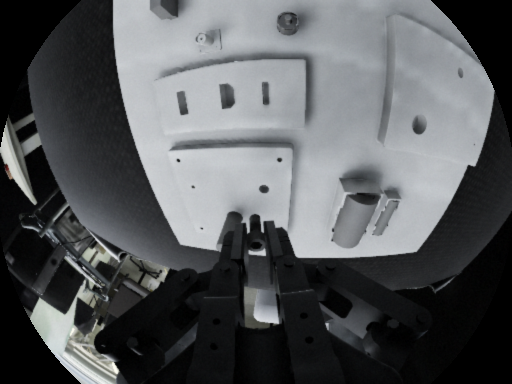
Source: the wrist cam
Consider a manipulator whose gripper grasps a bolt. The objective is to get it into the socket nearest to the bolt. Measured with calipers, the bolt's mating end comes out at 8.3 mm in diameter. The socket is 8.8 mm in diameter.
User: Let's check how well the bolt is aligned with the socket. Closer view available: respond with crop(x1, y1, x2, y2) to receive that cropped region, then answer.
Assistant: crop(220, 160, 320, 260)
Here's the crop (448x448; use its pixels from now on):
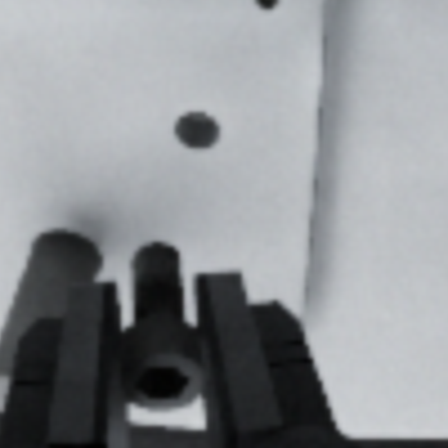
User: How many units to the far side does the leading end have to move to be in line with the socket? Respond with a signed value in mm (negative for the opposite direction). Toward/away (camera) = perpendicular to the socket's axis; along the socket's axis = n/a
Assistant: -5
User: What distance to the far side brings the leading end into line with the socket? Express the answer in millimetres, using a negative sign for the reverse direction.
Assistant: -5
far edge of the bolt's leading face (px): (152, 278)
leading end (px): (156, 259)
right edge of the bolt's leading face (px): (180, 262)
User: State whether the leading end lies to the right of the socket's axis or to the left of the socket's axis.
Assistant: left
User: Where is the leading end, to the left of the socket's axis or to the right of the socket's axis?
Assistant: left
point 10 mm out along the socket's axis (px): (191, 162)
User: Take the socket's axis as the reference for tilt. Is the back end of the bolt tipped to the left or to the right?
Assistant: right
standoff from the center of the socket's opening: 31 mm
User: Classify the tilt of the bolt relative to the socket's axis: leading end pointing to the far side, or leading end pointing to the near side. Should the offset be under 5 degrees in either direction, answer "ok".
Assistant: far side
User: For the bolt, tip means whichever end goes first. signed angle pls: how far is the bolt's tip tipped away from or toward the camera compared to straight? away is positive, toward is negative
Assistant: +7.8°
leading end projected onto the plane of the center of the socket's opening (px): (179, 148)
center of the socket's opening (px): (197, 131)
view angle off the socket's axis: 36.6 degrees
